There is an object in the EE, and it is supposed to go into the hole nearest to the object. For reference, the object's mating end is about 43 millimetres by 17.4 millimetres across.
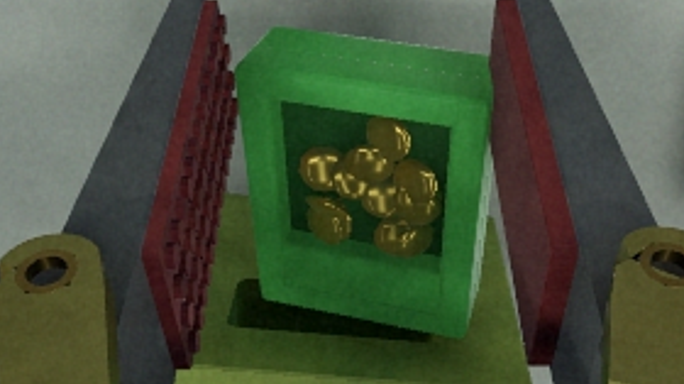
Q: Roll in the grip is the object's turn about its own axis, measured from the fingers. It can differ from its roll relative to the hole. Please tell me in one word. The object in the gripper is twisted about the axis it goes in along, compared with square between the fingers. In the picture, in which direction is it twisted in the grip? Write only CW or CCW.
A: CW
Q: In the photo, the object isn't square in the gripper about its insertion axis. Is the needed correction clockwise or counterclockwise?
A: Counterclockwise
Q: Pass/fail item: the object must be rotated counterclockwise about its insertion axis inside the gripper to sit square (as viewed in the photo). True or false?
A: True
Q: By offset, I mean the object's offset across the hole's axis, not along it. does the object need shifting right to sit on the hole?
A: no
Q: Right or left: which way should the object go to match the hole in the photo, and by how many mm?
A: Left, 6.8 mm
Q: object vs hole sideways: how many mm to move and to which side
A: 6.8 mm, left
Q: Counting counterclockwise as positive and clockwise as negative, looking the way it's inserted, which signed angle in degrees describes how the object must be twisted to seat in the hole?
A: 15°
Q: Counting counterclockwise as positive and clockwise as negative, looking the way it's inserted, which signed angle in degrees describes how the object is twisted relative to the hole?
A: -15°
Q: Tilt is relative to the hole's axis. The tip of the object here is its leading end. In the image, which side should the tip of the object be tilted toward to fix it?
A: Left
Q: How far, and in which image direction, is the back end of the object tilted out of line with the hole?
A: 5° to the left
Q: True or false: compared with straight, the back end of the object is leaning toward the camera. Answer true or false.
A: true
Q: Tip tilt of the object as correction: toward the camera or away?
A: As correction, the tip should be tilted 10° toward the camera.
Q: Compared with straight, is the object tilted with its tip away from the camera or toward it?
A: It's tilted with its tip away from the camera.
